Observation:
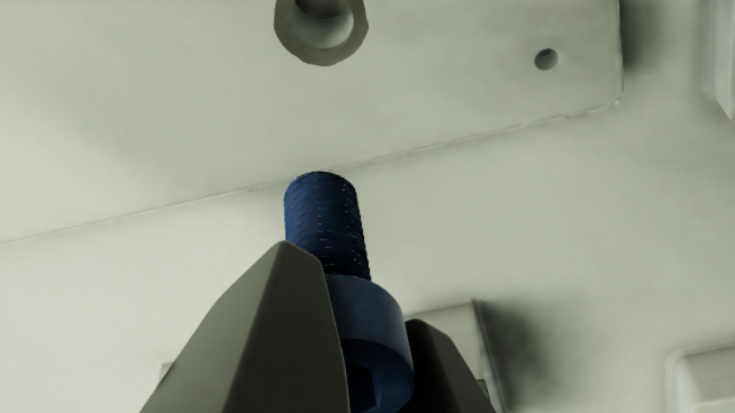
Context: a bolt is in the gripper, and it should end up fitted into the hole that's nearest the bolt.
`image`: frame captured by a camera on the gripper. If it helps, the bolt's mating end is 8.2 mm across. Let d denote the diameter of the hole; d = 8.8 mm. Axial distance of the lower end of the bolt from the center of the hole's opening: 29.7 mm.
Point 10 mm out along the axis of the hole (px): (318, 58)
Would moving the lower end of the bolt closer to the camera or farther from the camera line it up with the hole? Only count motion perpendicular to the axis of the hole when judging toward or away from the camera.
Closer
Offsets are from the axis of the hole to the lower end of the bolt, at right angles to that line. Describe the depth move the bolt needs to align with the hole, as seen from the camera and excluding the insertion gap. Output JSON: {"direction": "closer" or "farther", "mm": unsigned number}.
{"direction": "closer", "mm": 7}
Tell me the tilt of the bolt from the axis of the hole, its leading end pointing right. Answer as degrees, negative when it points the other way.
-5
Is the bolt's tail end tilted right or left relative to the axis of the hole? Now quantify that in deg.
5° right
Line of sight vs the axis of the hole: 26°
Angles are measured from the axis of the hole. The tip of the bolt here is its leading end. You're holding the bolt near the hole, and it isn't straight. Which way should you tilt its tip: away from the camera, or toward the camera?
toward
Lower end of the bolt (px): (320, 199)
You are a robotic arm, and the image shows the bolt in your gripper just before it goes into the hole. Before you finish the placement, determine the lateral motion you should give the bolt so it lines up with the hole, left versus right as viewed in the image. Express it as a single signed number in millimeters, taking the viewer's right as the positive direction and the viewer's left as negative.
-1 mm
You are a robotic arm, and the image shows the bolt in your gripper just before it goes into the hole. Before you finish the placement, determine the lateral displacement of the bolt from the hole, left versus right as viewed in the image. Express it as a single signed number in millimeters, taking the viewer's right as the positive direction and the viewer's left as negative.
+1 mm
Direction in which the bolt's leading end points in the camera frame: [-0.14, -0.62, 0.77]
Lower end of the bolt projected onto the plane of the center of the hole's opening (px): (327, 66)
